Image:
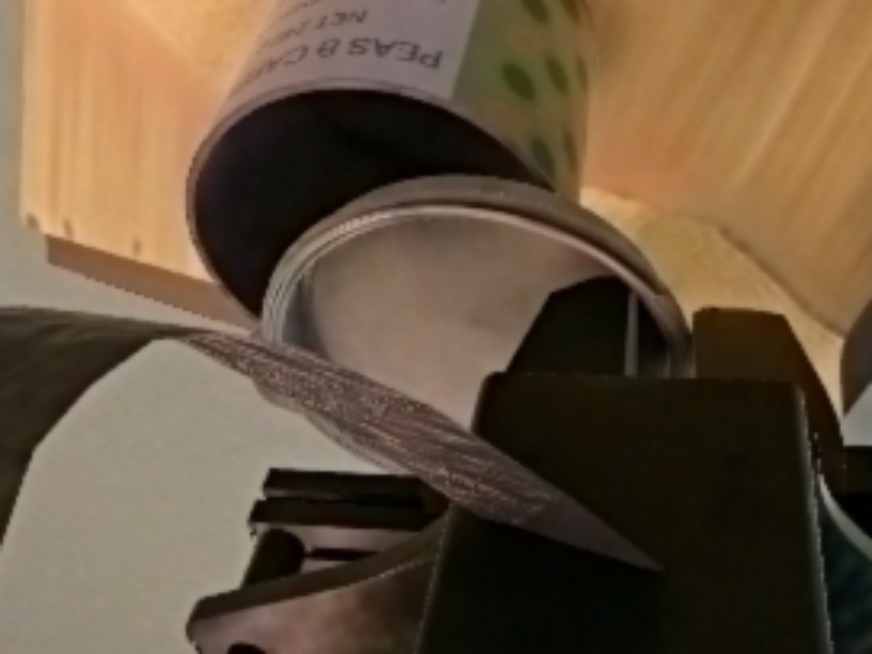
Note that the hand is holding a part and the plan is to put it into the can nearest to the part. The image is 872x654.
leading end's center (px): [482, 323]

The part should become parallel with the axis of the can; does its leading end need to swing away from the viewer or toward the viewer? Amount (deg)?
toward, 1 deg
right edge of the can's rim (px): [558, 287]
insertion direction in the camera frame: [-0.02, -0.71, 0.70]
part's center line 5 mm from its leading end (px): [477, 347]
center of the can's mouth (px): [374, 244]
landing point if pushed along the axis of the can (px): [490, 277]

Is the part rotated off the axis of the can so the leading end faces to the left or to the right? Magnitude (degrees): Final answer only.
0 deg
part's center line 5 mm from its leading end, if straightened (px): [477, 347]
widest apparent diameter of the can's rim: 375 px
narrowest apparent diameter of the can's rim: 269 px

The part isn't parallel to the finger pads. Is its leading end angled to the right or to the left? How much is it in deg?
0 deg

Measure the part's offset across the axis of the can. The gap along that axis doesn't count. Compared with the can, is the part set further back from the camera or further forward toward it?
Further back
